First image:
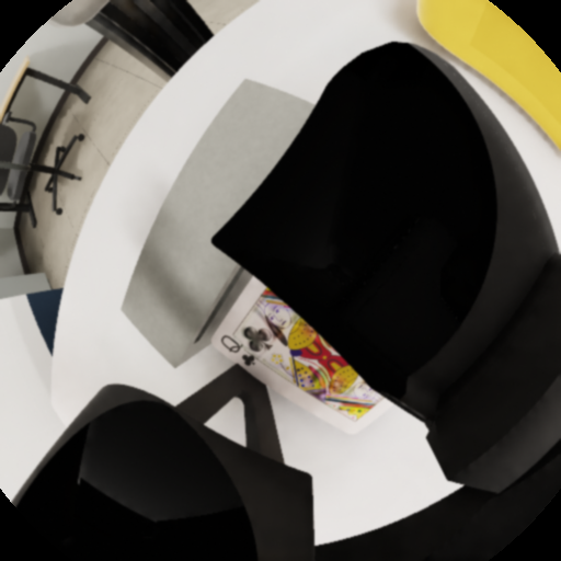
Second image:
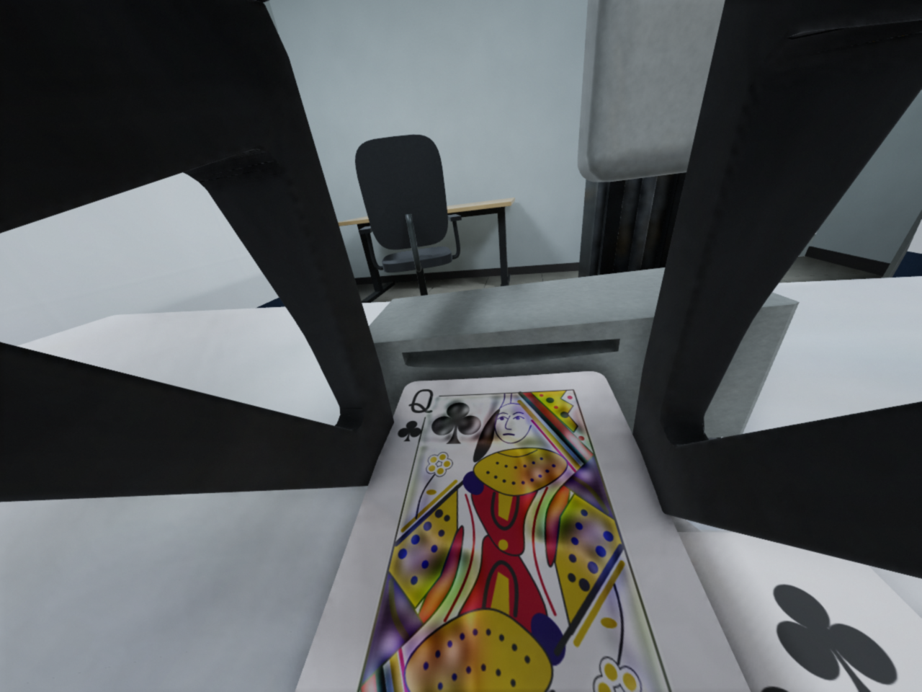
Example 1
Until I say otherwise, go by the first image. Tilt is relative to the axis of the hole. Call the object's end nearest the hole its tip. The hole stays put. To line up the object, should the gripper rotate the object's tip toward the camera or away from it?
Rotate the tip 7° away from the camera.
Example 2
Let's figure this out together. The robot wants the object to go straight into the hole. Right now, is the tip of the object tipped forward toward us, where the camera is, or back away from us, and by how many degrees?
Forward toward us, 7 degrees.
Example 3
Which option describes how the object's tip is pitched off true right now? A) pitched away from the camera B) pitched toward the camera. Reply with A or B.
B
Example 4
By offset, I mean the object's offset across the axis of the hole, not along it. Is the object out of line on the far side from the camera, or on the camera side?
On the far side from the camera, 5 mm.
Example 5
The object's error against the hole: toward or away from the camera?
Away
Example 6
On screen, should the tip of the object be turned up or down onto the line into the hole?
up
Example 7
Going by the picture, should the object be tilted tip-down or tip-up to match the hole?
tip-up
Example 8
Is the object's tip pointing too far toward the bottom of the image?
Yes
